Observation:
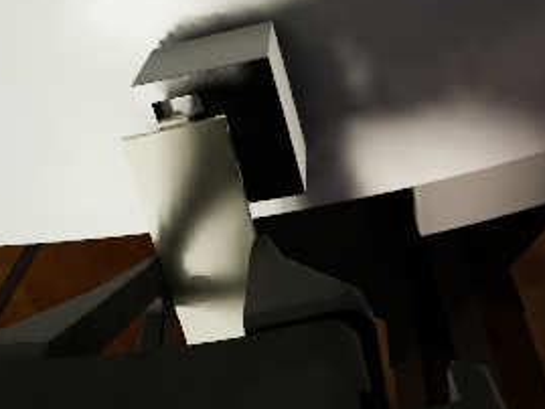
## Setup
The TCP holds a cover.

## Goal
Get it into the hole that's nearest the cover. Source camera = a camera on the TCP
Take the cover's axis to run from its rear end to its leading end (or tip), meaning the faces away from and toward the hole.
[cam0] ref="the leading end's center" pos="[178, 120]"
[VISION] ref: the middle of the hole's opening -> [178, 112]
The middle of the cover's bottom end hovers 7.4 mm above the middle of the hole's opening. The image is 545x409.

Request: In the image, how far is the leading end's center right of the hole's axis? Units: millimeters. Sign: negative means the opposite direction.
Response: 0.8

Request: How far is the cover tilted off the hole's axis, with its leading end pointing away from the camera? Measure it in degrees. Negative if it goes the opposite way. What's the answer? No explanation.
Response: 13

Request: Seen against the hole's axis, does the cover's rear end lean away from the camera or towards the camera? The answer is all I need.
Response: towards
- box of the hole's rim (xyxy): [150, 93, 207, 131]
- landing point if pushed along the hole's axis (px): [183, 108]

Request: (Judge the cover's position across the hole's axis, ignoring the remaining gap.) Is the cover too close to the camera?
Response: Yes.

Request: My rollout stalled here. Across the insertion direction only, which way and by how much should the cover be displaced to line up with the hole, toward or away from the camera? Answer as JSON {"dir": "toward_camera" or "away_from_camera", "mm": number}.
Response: {"dir": "away_from_camera", "mm": 2.0}
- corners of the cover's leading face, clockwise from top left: [161, 118], [193, 110], [196, 122], [164, 129]
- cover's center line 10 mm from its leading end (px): [174, 130]
